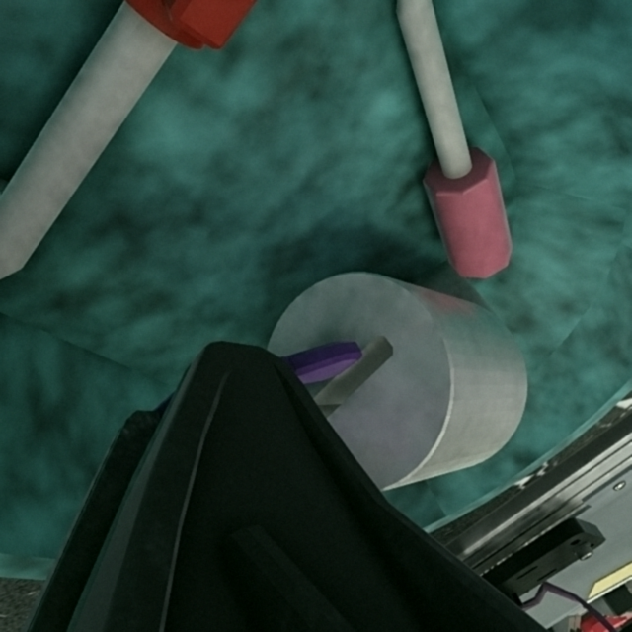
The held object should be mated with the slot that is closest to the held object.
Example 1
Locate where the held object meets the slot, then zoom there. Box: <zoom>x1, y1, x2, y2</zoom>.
<zoom>210, 330, 410, 530</zoom>
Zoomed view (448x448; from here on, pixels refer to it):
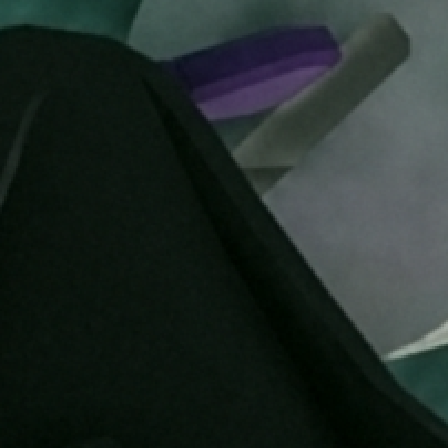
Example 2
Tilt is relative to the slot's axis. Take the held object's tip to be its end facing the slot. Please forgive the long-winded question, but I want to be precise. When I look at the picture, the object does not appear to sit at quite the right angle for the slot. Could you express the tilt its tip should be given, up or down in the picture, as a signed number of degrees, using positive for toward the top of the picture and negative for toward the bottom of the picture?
-6°
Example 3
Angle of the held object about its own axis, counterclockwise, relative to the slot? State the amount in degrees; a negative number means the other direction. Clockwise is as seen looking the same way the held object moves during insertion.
-8
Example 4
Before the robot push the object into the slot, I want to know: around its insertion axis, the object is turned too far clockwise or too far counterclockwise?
Too far clockwise
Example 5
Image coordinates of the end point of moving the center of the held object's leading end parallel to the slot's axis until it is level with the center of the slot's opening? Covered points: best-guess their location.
[268, 107]
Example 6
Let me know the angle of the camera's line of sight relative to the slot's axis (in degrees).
31 deg
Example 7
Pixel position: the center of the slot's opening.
[309, 114]
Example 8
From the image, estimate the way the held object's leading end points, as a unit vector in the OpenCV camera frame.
[0.55, -0.01, 0.83]
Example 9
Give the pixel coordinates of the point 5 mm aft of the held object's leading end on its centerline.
[213, 112]
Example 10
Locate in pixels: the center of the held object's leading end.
[247, 107]
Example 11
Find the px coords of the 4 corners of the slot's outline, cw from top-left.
[208, 175], [384, 4], [418, 48], [237, 219]
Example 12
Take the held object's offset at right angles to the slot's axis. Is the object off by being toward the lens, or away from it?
Away from the lens, 4 mm.
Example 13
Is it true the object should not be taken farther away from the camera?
Yes
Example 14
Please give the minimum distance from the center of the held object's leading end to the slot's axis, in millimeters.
4 mm
